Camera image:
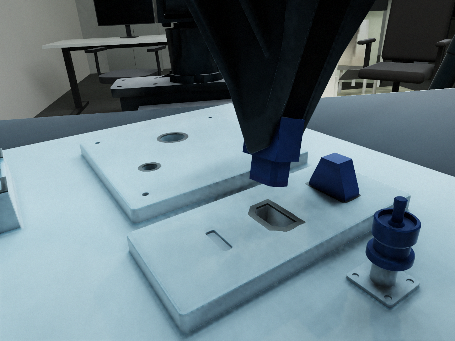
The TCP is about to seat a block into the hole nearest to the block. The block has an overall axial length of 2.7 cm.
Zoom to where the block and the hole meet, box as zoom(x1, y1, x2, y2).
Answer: zoom(200, 130, 340, 270)
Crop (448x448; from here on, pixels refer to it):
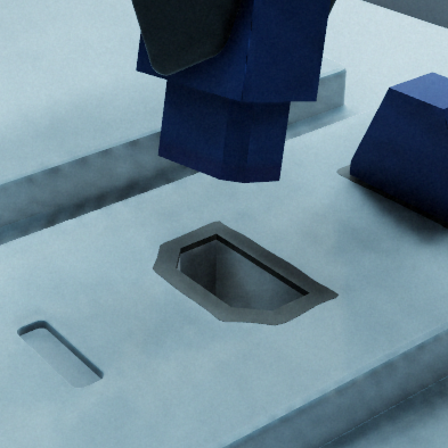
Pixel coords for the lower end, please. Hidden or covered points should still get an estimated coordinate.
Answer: (212, 166)
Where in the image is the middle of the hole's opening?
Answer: (232, 274)
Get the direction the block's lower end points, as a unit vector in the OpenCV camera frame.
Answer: [-0.11, 0.98, 0.19]
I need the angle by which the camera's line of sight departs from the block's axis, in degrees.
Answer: 78
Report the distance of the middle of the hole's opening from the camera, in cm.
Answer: 14.4 cm
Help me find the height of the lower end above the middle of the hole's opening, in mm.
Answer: 15
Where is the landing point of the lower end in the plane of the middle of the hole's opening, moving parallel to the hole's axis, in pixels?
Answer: (211, 263)
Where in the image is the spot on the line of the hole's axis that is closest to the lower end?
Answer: (234, 175)
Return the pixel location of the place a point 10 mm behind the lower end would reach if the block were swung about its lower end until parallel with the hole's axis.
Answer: (212, 94)
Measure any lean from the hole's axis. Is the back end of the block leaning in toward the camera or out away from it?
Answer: away
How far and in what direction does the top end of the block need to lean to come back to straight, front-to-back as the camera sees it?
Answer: 15° toward the camera
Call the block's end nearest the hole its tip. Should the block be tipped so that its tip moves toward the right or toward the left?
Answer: Its tip should move toward the right.
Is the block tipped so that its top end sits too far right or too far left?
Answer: right
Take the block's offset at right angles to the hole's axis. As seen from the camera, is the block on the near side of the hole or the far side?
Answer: far
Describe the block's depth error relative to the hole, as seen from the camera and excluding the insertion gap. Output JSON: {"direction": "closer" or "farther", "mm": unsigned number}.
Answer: {"direction": "farther", "mm": 2}
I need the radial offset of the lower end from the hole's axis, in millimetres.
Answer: 4
